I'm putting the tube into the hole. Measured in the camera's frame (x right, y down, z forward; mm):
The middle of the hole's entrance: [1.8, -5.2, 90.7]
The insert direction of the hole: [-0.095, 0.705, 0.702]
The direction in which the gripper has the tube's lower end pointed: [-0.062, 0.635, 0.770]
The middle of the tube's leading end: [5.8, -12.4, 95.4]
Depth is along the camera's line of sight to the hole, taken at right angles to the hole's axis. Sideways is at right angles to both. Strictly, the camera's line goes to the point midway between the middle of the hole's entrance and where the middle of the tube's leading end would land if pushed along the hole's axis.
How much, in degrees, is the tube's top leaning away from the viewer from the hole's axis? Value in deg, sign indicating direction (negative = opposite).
-6
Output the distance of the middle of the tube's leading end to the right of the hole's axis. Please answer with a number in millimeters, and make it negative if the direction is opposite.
2.7
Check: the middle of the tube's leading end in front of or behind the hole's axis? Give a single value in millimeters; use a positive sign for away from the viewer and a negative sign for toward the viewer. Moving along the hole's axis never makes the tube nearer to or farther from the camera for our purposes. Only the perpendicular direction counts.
8.9
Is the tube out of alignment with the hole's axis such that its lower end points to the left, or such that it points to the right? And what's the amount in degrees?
Right, 1°
